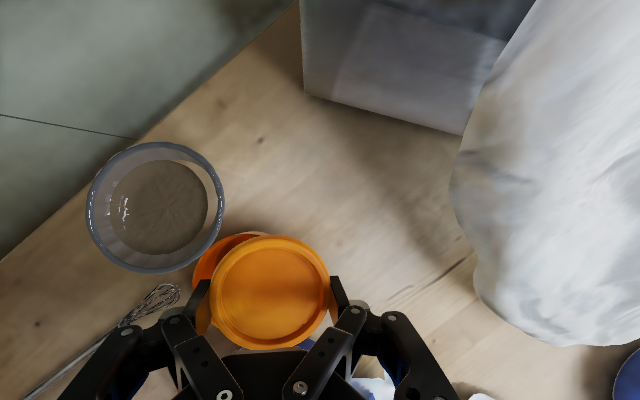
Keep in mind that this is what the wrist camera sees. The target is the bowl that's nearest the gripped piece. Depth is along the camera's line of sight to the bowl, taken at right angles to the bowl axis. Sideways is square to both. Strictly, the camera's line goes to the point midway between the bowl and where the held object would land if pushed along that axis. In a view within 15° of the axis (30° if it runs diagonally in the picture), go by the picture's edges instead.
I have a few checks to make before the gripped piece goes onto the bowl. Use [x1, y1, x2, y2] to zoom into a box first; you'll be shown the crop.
[130, 80, 450, 400]
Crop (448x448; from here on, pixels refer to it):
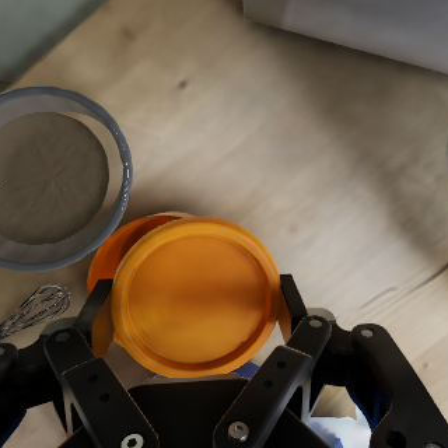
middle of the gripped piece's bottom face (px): (198, 297)
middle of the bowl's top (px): (164, 288)
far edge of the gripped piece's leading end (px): (168, 372)
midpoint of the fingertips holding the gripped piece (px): (199, 282)
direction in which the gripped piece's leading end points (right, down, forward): [-0.14, -0.11, 0.98]
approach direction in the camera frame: [-0.04, -0.12, 0.99]
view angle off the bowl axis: 27 deg
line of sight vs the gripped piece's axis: 24 deg
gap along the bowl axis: 9.9 mm
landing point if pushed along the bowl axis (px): (201, 288)
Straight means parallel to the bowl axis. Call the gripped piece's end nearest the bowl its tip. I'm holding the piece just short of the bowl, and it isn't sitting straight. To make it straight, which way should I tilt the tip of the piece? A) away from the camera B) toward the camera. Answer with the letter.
B
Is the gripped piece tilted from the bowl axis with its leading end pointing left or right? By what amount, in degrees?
5 deg left
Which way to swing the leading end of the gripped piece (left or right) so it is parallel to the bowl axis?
right
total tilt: 6 deg
